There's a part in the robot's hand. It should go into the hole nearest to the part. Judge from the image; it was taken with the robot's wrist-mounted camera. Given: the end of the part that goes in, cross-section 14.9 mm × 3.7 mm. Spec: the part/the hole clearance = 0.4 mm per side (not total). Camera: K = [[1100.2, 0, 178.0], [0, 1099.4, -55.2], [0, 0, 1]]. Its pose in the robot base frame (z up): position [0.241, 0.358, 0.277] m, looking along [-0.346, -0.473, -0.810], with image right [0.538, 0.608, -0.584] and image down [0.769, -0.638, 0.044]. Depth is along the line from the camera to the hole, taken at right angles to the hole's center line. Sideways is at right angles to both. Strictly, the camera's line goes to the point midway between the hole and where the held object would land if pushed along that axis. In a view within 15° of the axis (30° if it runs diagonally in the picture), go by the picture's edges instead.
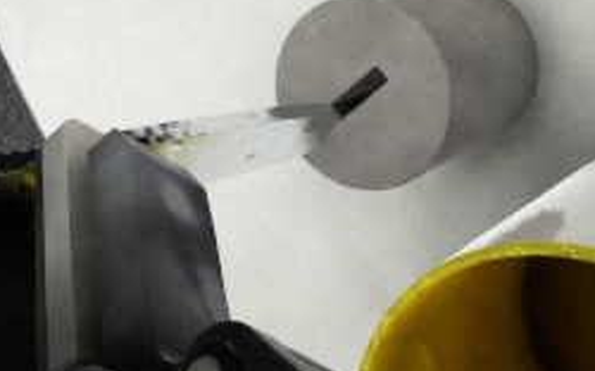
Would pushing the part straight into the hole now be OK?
Not yet. Swing the part's back end 3.5° toward the bottom of the picture and 6.5° away from the viewer, pivoting on its leading end. Roll it 10.6° clockwise, as seen from its back end. Shift the part 4 mm toward the top of the picture and 3 mm toward the viewer. Then guide it straight in.
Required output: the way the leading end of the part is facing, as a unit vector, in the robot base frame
[0.02, -0.13, -0.99]
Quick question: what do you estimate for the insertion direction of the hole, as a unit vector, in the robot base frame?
[0.00, 0.00, -1.00]
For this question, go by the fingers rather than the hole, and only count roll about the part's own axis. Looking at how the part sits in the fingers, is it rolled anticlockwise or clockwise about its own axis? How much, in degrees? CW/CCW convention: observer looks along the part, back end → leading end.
10.5° anticlockwise
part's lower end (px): [324, 127]
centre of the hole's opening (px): [358, 93]
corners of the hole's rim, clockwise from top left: [328, 105], [376, 65], [388, 81], [340, 121]
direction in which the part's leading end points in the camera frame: [0.52, 0.06, 0.85]
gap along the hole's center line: 14 mm
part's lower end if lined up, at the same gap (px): [327, 103]
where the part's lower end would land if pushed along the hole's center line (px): [354, 115]
